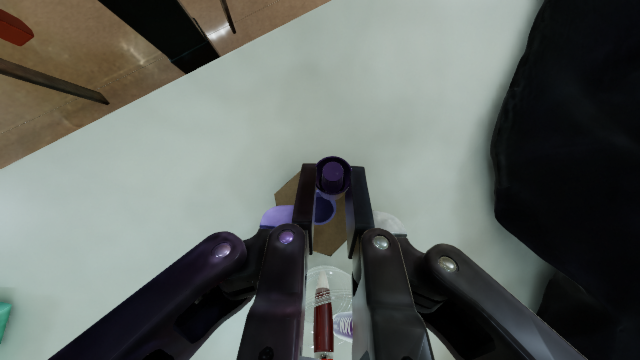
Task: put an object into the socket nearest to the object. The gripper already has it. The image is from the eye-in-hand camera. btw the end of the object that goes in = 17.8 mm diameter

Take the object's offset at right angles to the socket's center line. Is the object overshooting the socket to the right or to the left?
right
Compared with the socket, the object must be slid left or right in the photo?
Left
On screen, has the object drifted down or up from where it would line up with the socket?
Up
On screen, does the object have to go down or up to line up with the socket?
Down
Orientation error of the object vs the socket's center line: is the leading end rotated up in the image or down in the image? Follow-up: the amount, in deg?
Down, 0.6 deg
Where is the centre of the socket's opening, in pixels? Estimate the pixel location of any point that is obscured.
(318, 207)
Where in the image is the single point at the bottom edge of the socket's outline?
(318, 222)
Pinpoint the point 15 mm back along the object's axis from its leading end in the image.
(332, 179)
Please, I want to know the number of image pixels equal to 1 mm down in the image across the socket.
1.6
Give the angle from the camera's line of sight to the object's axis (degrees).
13.8 deg
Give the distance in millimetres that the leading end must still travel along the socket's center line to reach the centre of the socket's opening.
Can't tell exactly when looking along the axis: about 11 to 25 mm. A side view would settle it.
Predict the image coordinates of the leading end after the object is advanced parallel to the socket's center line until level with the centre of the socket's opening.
(331, 192)
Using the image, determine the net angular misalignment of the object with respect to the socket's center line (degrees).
0.8 deg
